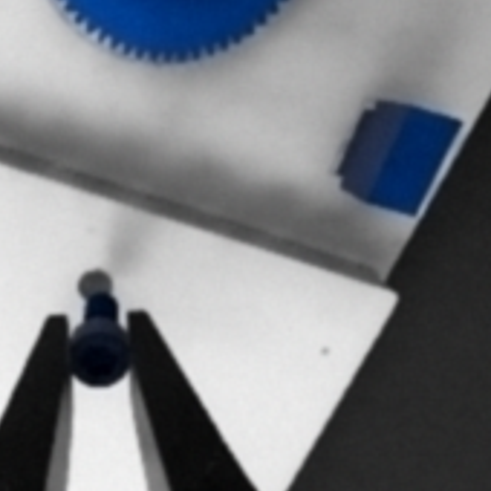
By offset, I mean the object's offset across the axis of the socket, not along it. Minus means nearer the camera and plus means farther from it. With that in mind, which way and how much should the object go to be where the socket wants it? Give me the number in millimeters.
-2 mm

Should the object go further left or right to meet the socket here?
left

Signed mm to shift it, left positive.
2 mm
